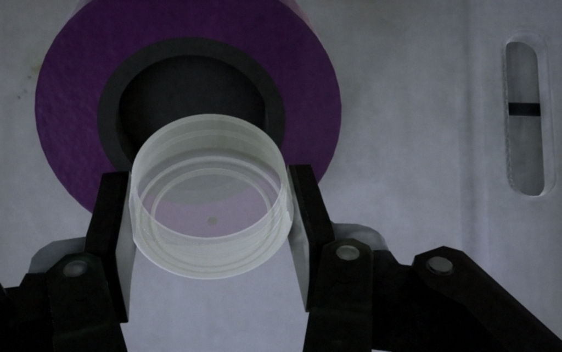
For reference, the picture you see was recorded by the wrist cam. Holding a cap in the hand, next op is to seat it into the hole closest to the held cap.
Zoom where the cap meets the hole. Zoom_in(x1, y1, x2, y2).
zoom_in(40, 0, 370, 330)
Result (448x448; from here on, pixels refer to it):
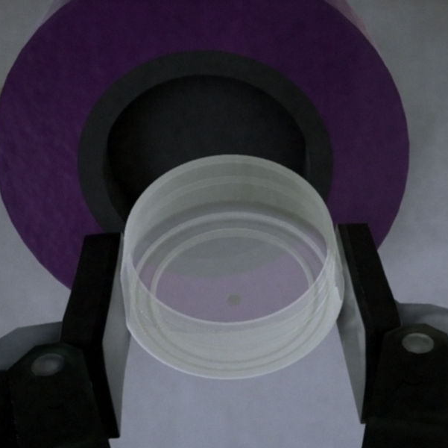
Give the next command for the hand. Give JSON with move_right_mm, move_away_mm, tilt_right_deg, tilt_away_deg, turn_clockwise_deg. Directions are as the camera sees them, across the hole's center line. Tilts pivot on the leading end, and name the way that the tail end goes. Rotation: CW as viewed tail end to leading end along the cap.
{"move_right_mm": -5.0, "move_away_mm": -4.3, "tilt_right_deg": -1, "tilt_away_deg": -3, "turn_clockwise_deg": 0}
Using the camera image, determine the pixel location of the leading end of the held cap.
(230, 245)
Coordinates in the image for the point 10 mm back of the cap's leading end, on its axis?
(232, 274)
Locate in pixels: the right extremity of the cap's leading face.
(333, 244)
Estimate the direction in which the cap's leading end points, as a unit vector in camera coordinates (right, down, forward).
[-0.12, -0.57, 0.81]
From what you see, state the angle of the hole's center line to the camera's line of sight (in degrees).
27
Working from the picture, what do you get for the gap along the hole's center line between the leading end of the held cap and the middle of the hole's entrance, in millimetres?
25.3
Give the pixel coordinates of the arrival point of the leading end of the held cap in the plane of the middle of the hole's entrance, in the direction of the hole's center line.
(229, 188)
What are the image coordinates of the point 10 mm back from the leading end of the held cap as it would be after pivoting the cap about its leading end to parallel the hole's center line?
(231, 272)
